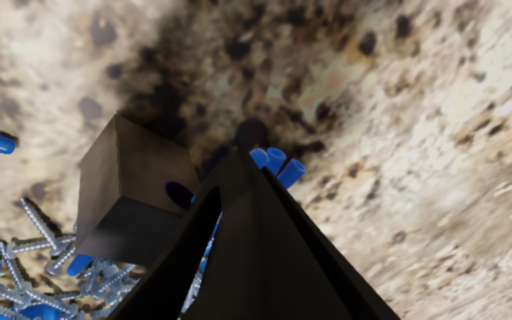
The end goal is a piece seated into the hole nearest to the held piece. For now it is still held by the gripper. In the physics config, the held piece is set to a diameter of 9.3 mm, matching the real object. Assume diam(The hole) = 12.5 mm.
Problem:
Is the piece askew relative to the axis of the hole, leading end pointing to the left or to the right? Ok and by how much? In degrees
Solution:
left, 5.0 deg
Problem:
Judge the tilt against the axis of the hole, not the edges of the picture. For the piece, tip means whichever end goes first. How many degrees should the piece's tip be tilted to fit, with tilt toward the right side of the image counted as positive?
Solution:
5.0°
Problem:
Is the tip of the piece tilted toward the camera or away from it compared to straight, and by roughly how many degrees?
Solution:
Away from the camera, 2.5°
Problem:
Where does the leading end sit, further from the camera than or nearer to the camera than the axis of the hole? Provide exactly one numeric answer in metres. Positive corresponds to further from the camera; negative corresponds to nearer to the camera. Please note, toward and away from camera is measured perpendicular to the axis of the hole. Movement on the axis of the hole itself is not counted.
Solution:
-0.0030
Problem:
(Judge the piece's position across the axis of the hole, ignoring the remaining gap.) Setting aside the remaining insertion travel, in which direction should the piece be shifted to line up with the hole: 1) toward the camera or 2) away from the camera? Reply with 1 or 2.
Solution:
2
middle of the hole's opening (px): (181, 195)
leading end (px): (202, 208)
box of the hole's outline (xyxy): [165, 182, 196, 209]
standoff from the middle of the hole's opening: 0.0030 m
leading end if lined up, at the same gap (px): (187, 189)
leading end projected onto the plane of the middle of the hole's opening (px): (196, 214)
